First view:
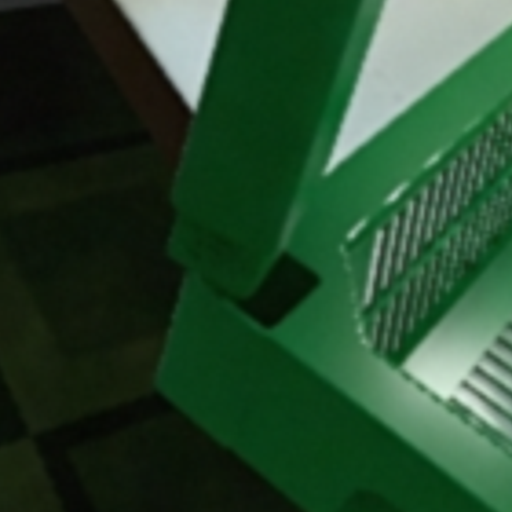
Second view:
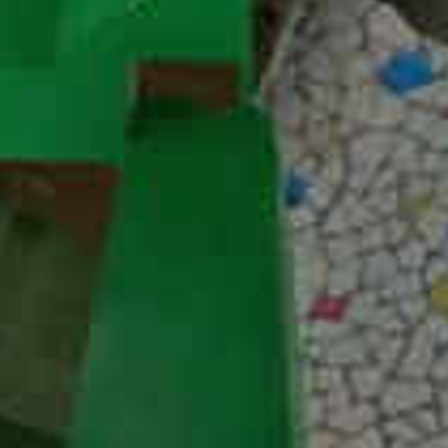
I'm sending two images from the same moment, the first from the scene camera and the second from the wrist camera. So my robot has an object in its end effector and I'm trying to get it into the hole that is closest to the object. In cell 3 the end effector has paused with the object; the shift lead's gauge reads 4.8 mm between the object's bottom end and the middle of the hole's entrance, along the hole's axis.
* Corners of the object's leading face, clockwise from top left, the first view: (207, 201), (287, 245), (247, 302), (162, 254)
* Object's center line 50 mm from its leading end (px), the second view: (206, 322)

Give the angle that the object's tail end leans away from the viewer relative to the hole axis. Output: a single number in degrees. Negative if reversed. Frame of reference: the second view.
0
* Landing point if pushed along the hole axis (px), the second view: (213, 152)

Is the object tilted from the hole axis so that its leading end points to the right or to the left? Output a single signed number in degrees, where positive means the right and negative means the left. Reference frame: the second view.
0
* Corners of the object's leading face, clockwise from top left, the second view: (146, 120), (260, 102), (277, 208), (167, 225)
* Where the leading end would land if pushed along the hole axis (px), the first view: (219, 271)
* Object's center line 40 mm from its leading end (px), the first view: (289, 53)

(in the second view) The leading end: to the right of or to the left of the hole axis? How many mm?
Right, 4.5 mm

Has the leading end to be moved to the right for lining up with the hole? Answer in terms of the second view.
No

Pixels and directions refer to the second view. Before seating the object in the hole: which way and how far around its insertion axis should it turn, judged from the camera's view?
clockwise 11°

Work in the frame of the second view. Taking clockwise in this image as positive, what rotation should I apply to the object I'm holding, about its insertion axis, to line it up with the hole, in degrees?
+11°

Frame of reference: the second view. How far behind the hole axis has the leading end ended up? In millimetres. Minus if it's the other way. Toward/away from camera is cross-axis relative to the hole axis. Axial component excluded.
5.0

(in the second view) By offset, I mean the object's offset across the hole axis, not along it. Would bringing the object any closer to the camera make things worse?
No
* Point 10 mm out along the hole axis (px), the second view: (181, 141)
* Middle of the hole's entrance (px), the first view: (259, 276)
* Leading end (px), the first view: (226, 249)
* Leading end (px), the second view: (213, 164)
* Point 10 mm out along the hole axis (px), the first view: (273, 231)
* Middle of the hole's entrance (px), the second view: (183, 116)

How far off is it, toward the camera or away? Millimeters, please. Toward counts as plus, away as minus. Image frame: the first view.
+1.7 mm
